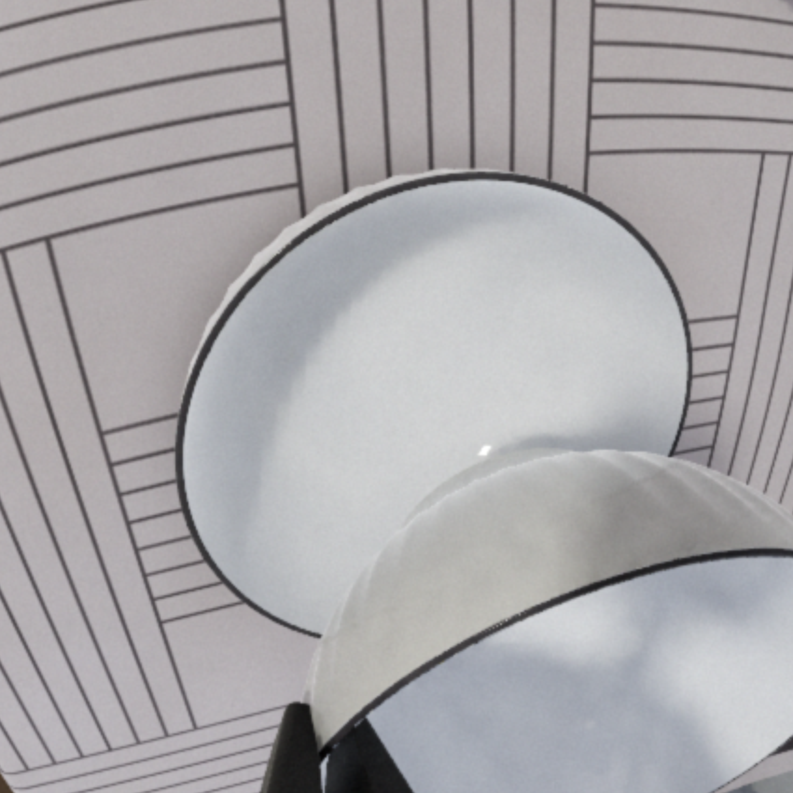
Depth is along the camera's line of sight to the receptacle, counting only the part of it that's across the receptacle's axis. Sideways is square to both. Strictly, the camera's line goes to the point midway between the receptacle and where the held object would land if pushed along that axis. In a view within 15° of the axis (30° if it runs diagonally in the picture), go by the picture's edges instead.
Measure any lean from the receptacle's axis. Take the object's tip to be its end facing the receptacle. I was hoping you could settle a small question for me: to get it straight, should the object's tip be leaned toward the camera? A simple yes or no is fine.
No
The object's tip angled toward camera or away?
toward
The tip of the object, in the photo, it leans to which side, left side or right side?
right
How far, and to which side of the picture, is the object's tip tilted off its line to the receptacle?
7° to the right
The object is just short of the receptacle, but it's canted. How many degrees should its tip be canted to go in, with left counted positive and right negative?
+7°
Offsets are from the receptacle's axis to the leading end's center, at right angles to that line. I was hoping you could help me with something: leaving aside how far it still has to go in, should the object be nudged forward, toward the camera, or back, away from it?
forward
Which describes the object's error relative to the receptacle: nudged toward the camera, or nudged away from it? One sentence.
It's nudged away from the camera.
